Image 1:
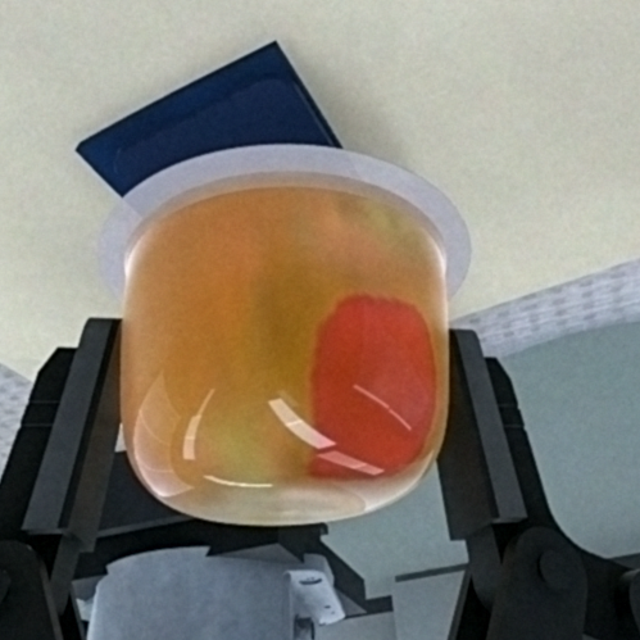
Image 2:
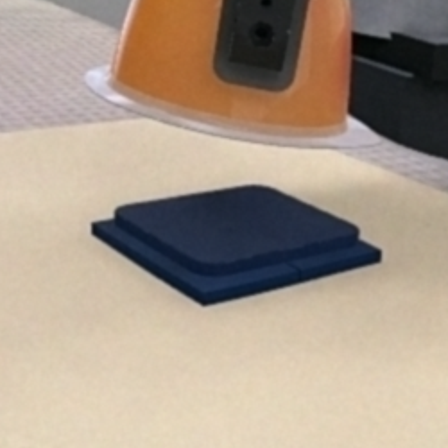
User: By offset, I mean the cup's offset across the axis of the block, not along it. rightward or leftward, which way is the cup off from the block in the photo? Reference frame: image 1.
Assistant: rightward
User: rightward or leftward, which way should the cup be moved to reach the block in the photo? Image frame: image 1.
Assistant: leftward
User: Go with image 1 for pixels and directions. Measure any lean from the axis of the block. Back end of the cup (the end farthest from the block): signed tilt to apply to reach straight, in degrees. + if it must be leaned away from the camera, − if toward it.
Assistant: -8°
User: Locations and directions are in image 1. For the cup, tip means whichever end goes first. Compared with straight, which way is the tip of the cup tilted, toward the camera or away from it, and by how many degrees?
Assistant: Toward the camera, 8°
